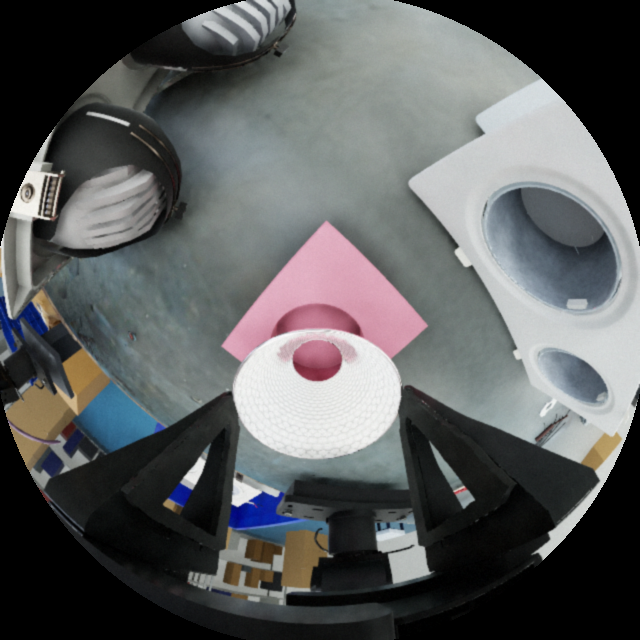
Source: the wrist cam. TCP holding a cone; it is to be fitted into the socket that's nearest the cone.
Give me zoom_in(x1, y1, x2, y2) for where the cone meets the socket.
zoom_in(200, 280, 390, 470)
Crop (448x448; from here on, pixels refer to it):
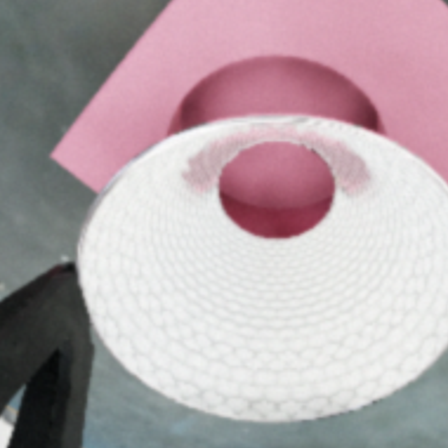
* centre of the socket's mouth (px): (276, 162)
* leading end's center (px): (276, 191)
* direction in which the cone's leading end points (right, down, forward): [-0.01, -0.34, 0.94]
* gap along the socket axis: 2.8 mm
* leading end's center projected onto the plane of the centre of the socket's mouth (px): (277, 185)
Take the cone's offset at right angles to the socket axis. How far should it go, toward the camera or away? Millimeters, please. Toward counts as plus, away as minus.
+6.6 mm
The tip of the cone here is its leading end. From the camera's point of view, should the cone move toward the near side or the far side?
Toward the near side.
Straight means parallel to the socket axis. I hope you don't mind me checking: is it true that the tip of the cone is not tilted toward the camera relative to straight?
Yes
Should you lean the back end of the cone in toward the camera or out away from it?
away
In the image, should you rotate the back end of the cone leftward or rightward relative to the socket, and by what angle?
Leftward, 2°
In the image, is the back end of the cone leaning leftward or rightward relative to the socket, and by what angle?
Rightward, 2°
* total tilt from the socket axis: 4°
